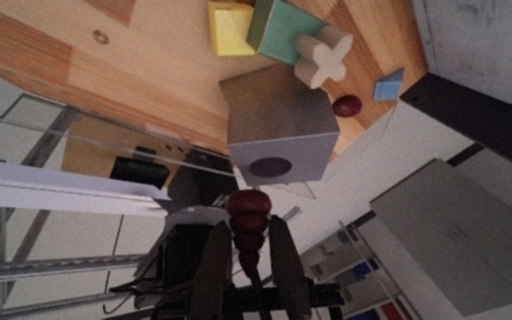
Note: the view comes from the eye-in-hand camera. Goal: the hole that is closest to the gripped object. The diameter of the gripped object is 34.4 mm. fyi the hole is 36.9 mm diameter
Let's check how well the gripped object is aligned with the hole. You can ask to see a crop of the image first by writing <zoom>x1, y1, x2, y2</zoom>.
<zoom>140, 110, 330, 300</zoom>
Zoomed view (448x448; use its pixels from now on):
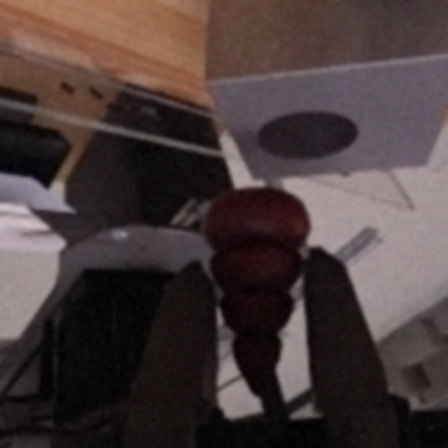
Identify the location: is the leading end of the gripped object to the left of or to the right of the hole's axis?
Left
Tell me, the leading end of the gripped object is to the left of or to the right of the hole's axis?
Left
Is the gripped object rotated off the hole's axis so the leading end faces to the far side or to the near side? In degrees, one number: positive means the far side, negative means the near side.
8
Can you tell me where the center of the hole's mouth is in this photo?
(307, 137)
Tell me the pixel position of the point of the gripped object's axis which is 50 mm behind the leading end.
(257, 385)
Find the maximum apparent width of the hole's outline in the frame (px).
102 px
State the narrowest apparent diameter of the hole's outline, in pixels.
47 px
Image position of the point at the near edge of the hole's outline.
(308, 111)
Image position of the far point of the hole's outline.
(305, 159)
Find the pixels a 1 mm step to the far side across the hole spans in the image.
1.3
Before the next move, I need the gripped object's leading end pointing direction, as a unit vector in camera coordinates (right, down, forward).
[-0.03, -0.78, 0.62]
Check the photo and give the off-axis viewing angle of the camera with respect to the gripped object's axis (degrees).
63°
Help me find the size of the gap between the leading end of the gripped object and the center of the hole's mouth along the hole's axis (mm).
26 mm
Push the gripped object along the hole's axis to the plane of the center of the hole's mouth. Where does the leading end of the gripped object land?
(255, 136)
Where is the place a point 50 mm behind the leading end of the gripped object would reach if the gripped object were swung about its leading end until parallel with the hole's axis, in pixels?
(258, 386)
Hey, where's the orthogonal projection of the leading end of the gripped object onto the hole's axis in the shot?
(312, 206)
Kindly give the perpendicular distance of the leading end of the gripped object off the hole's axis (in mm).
19 mm
